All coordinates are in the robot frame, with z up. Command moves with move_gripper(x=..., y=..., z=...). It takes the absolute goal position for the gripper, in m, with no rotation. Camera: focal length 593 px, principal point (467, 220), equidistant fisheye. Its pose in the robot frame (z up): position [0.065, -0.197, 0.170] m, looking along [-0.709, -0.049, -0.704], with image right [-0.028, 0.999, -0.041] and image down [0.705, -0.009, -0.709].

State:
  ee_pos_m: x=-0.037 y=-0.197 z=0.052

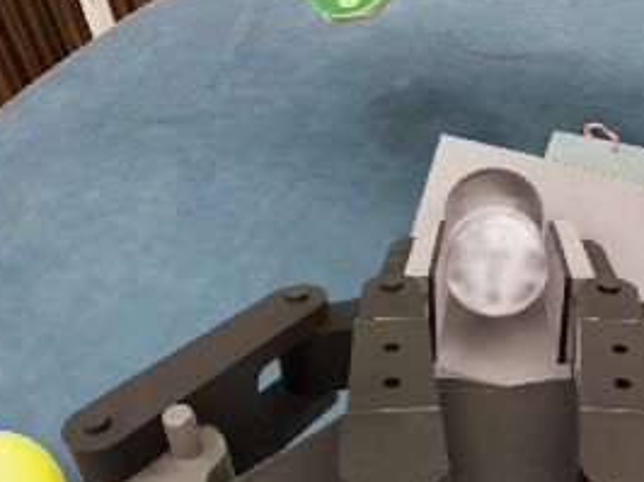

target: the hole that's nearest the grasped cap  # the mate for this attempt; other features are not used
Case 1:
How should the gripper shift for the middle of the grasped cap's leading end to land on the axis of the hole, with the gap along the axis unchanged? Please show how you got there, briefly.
Now at x=-0.037 y=-0.197 z=0.052
Move by x=-0.012 y=-0.001 z=0.007
x: -0.037 - 0.012 = -0.049
y: -0.197 - 0.001 = -0.198
z: 0.052 + 0.007 = 0.059
Final answer: move_gripper(x=-0.049, y=-0.198, z=0.059)
